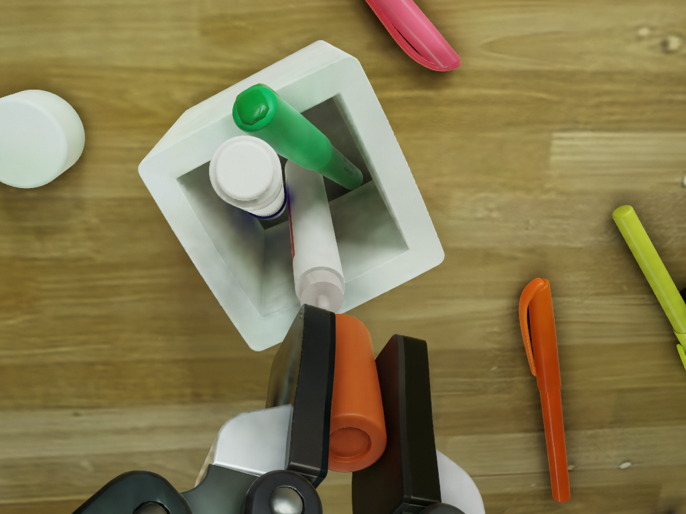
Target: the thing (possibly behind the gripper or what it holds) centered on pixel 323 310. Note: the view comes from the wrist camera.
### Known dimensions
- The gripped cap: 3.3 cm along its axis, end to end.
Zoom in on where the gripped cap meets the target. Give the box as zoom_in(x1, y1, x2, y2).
zoom_in(200, 240, 400, 440)
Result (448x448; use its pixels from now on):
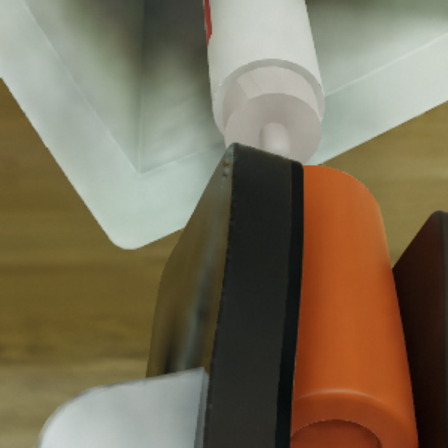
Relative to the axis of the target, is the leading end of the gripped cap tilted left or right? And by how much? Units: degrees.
Right, 2 degrees
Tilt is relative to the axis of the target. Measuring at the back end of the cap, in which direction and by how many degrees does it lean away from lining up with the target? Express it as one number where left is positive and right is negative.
+2°
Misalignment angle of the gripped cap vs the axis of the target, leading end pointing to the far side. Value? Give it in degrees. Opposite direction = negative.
-6
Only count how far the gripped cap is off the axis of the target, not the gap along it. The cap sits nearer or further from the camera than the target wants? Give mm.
Nearer, 3.0 mm.
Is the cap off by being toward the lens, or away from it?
Toward the lens, 3.0 mm.
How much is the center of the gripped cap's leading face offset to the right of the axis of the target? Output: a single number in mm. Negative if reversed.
1.9
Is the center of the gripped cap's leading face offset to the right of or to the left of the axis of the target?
Right
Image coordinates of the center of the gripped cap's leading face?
x=305, y=228
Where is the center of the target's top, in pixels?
x=276, y=156
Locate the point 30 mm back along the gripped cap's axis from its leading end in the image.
x=328, y=435
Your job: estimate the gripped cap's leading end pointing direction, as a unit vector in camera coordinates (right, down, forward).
[-0.07, -0.46, 0.88]
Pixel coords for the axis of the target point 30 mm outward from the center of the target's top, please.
x=297, y=290
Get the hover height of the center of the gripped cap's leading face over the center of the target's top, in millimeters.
23.6 mm
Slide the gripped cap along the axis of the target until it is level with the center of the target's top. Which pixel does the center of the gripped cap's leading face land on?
x=288, y=131
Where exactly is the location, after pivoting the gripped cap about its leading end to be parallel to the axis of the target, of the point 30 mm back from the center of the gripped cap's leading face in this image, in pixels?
x=338, y=405
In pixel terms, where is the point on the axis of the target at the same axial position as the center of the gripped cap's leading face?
x=292, y=257
